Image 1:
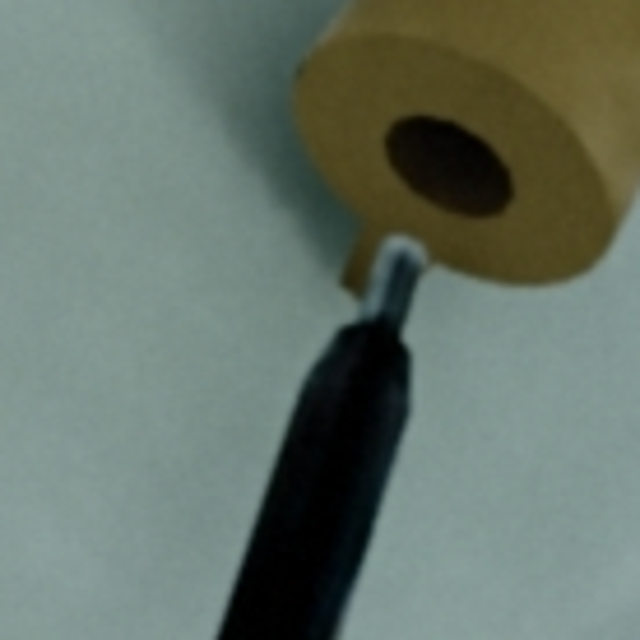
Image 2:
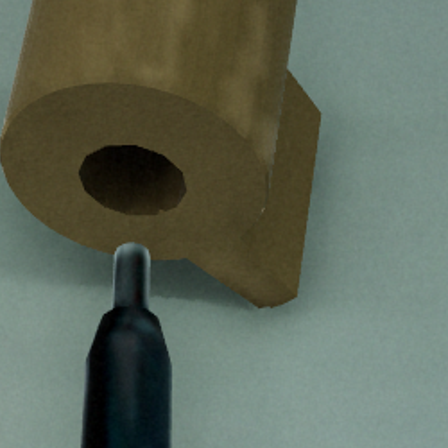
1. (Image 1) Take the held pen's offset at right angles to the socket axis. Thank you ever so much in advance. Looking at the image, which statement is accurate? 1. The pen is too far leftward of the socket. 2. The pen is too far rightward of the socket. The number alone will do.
2

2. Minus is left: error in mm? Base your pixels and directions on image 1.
0.7 mm

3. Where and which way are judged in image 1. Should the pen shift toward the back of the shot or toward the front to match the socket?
Toward the front

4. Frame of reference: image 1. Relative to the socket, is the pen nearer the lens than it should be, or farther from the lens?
Farther

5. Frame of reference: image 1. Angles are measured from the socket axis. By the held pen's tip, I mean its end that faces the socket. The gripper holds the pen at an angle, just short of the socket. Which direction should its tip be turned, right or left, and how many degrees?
Right, 12 degrees

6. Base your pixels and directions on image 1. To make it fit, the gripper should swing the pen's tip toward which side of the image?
Right
